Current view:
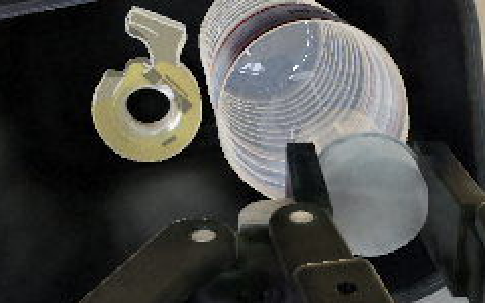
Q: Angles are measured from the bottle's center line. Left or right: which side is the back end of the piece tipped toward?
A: Left

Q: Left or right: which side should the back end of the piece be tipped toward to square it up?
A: Right

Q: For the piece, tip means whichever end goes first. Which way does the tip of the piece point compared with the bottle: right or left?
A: Right

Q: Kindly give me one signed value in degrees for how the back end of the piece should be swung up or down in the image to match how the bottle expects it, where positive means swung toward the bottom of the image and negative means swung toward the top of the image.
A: -4°

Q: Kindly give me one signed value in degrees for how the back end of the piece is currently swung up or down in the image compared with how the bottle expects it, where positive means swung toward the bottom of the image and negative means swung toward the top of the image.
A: +4°

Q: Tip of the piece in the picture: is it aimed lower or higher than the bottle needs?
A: higher
